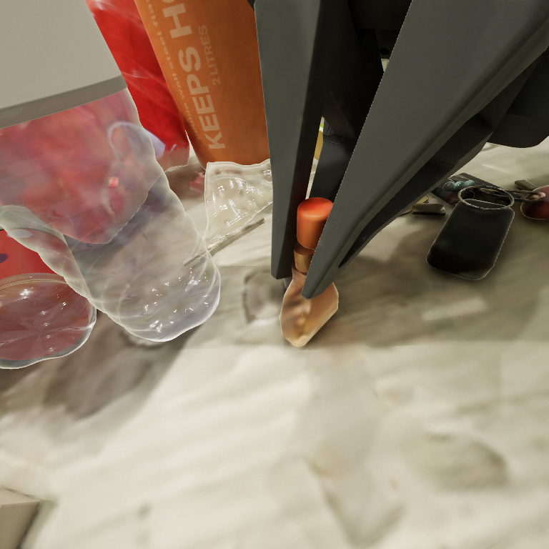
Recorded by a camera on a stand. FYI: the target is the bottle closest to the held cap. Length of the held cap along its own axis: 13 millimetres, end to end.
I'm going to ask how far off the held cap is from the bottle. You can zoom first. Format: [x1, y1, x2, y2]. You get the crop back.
[270, 190, 370, 290]
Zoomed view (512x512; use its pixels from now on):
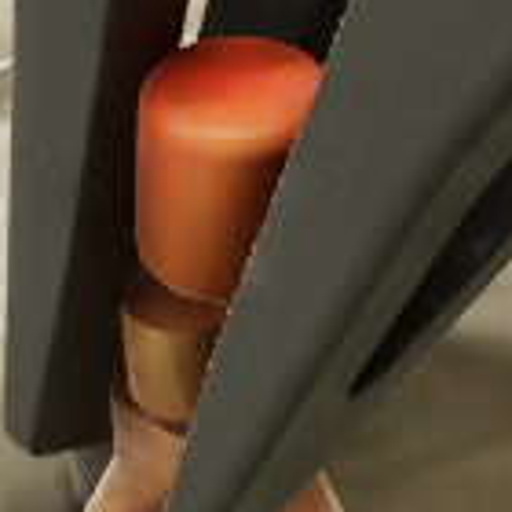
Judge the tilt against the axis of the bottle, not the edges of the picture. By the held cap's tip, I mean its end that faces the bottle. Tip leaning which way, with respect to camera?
Away from the camera.
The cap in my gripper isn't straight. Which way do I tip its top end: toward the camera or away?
Away from the camera.
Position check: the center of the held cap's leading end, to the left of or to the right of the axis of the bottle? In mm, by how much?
Right, 3.0 mm
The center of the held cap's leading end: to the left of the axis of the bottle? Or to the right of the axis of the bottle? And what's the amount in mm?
Right, 3.0 mm
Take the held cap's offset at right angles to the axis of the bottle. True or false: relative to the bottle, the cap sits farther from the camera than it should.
True
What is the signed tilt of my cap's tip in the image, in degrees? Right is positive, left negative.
-4°
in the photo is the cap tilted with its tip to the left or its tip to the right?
left
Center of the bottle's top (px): (183, 287)
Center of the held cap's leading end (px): (224, 245)
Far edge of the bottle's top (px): (182, 246)
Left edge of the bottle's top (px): (118, 291)
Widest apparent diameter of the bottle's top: 130 px
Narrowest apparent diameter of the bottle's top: 86 px
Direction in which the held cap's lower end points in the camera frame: [0.08, 0.61, 0.79]
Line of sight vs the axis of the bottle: 48°
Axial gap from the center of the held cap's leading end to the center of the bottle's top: 3.0 mm
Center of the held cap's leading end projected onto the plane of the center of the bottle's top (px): (225, 277)
